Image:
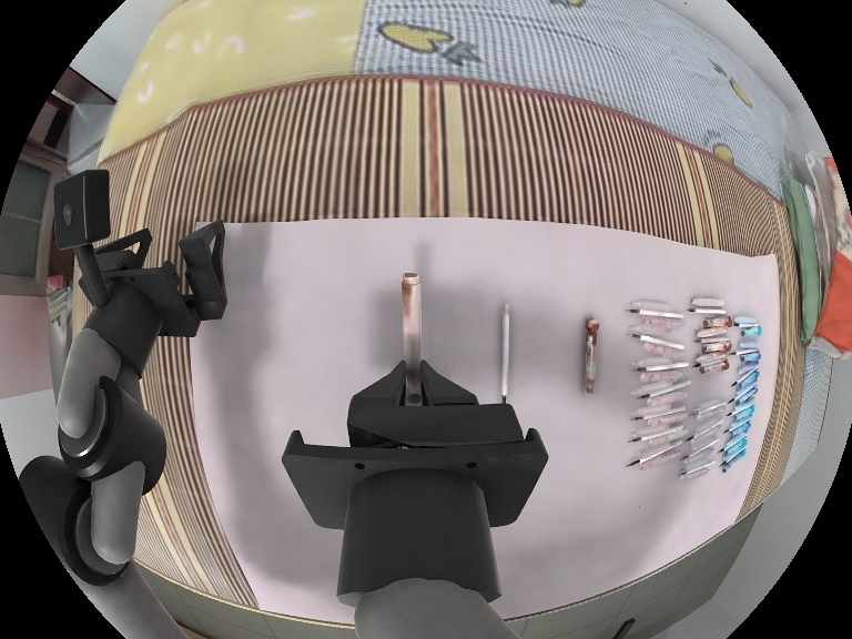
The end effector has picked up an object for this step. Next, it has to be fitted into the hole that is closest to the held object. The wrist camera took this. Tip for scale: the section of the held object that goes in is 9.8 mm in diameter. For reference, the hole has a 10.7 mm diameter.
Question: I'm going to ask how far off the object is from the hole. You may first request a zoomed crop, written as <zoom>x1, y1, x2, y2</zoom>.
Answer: <zoom>360, 320, 480, 440</zoom>
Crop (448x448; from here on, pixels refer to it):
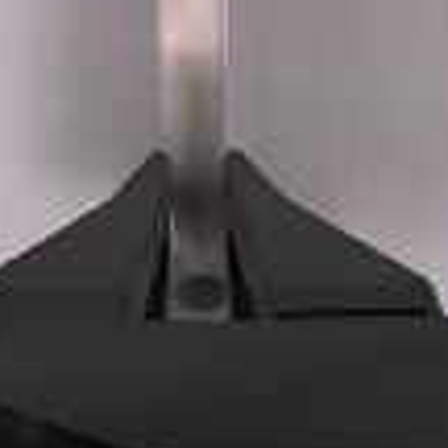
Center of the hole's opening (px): (201, 292)

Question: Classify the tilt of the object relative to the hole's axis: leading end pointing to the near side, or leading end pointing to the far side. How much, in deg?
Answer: Far side, 1.9°
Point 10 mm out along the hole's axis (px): (199, 251)

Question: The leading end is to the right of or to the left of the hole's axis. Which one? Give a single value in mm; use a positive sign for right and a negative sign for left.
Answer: 0
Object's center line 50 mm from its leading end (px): (193, 41)

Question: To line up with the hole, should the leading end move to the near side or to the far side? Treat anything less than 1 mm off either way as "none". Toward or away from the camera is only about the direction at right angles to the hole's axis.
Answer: Near side
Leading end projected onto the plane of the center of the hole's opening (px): (200, 283)
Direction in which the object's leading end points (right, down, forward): [0.00, 0.89, 0.46]
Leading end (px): (200, 269)
